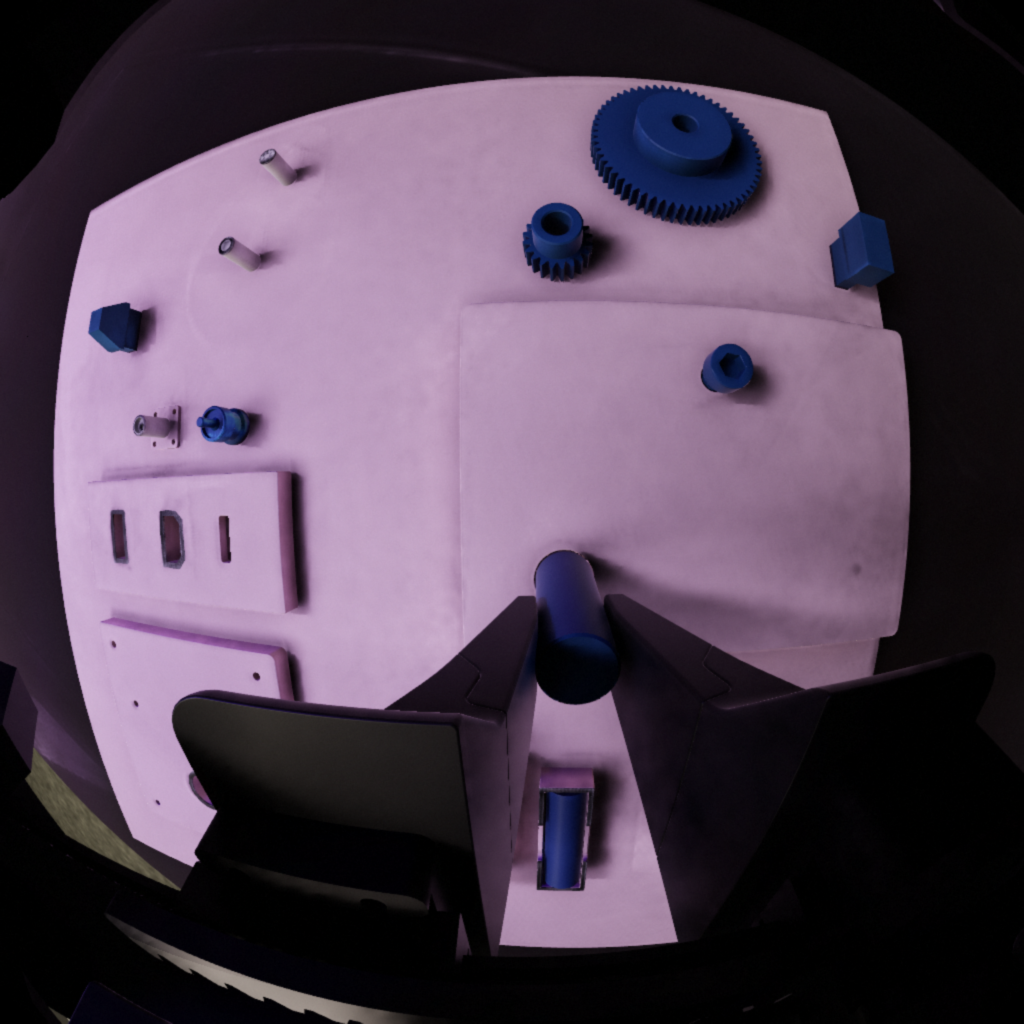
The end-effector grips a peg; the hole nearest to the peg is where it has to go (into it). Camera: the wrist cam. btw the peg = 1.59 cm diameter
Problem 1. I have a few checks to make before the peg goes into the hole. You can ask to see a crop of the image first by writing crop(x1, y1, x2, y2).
crop(470, 500, 650, 680)
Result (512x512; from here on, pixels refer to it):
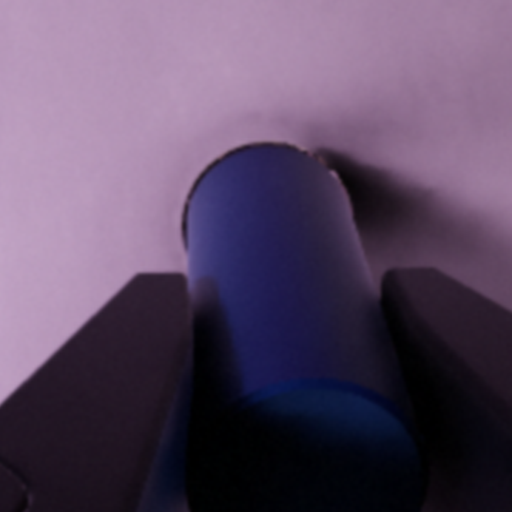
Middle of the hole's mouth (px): x=268, y=226
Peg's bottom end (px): x=268, y=220
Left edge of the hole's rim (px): x=182, y=225
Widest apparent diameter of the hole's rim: 170 px
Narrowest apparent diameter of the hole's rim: 164 px
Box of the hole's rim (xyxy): [183, 143, 352, 308]
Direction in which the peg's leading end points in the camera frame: [0.05, -0.22, 0.97]
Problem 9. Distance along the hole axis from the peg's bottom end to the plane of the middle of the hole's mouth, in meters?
Hard to tell when looking along the axis: about 0.0000 to 0.0140 m. A side view would settle it.
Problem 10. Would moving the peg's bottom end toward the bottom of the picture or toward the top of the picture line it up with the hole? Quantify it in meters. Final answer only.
0.0016 m down
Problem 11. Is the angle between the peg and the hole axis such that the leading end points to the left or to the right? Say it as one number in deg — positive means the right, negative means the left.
-3
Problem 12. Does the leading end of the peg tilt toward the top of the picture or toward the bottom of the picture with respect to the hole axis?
Up
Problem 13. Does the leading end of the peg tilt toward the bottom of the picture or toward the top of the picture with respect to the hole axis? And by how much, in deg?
9° up
